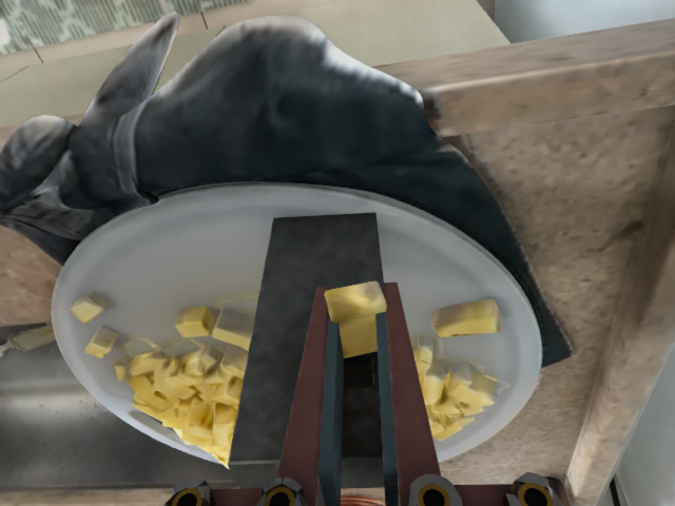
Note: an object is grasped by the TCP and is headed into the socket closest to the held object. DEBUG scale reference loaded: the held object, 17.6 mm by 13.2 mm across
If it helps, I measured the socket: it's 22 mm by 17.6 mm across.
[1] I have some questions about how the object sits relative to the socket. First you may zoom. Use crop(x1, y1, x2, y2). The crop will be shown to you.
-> crop(290, 250, 450, 410)
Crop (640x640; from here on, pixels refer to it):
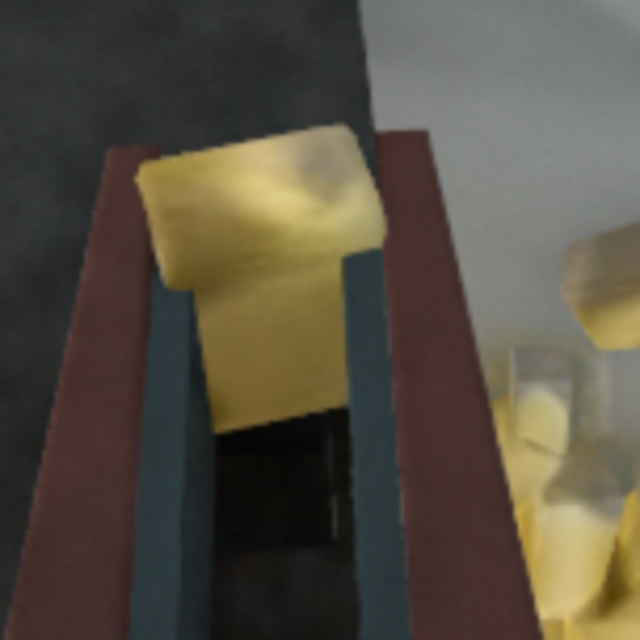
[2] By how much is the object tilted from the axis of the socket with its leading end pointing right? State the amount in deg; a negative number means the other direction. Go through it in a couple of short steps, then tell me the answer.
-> Leading end at (270, 359)
10 mm back along its center line: (266, 279)
If it were straight, that would be at (265, 279)
The difference has a component of 0.8 px right
At about 12.6 px/mm, that's 0.8 / 12.6 = 0.1 mm
Its tail end leans asin(0.1 / 10) = 1° that way, so its leading end points left
So: -1
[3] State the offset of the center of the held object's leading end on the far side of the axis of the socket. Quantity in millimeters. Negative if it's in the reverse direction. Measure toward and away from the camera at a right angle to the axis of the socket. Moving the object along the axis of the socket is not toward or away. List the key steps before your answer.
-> Leading end at (270, 359), socket at (200, 460)
Gap along the axis ≈ 7.4 mm
Pushed straight in, it lands at (273, 413)
Its miss has a component of 41.6 px farther from the camera
Scale that way ≈ 9.78 px/mm
Offset = 41.6 / 9.78 = 4.3 mm
So: 4.3
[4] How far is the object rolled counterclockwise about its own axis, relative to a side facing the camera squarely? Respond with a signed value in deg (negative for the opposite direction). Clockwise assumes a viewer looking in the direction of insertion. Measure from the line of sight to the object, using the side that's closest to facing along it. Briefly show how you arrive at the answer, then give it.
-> Across its leading end, its midline runs from (166, 380) to (372, 337)
Square to the camera, that would run from (164, 363) to (376, 354)
So it's rolled about 12° counterclockwise
So: 12
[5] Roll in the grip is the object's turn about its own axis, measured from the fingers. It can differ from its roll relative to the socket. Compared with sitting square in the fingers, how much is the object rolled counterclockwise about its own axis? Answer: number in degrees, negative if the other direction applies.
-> 14
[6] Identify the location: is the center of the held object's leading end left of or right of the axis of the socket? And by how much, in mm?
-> right, 6.5 mm
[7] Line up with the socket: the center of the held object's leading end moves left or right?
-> left
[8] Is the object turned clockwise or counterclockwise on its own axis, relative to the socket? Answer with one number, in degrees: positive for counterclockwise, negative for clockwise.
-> 12
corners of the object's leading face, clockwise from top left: (151, 320), (350, 279), (396, 400), (183, 446)
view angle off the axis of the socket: 36°
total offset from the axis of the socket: 7.7 mm
